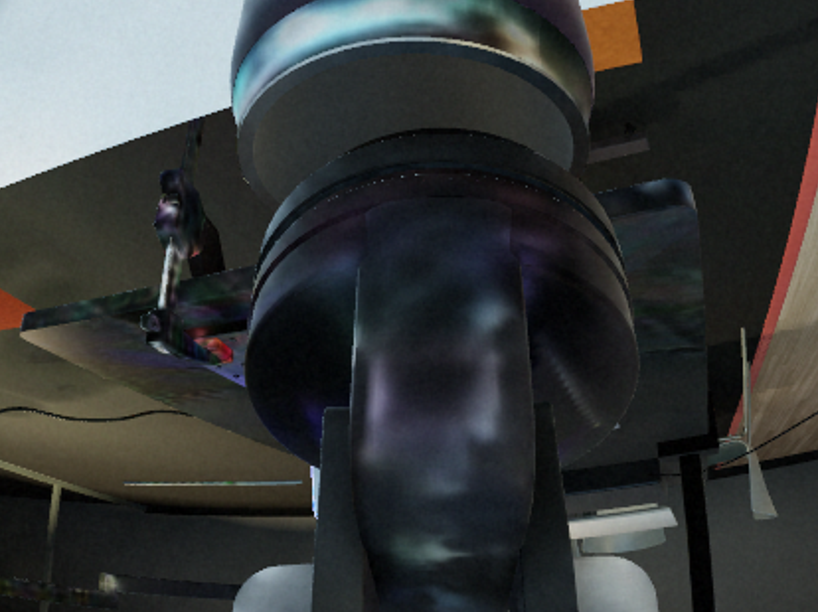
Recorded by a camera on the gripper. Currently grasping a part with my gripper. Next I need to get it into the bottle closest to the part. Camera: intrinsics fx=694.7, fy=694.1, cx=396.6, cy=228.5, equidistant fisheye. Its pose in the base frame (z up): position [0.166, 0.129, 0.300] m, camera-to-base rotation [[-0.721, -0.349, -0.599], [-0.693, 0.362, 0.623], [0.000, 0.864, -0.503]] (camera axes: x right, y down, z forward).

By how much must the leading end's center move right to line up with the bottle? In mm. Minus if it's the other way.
-5.2
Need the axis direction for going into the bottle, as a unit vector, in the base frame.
[0.00, 0.00, -1.00]
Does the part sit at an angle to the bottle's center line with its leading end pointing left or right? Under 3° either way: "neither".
neither
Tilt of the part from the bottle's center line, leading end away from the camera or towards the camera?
Away
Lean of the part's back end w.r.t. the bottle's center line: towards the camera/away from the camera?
Towards
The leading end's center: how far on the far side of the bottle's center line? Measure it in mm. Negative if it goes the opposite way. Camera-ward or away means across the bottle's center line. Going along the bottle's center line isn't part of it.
12.9
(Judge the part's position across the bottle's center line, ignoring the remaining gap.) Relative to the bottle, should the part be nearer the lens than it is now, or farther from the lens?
Nearer
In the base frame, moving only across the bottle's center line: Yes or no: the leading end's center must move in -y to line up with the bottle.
Yes
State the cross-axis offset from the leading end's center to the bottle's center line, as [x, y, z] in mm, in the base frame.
[12.9, -5.0, 0.0]
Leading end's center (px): [439, 263]
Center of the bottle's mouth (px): [413, 166]
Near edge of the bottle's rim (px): [407, 52]
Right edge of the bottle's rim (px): [572, 162]
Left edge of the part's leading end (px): [285, 264]
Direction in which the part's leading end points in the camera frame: [0.03, -0.63, 0.78]
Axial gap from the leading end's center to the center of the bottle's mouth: 17.3 mm
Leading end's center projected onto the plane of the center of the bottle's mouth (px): [437, 197]
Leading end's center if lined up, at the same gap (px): [414, 234]
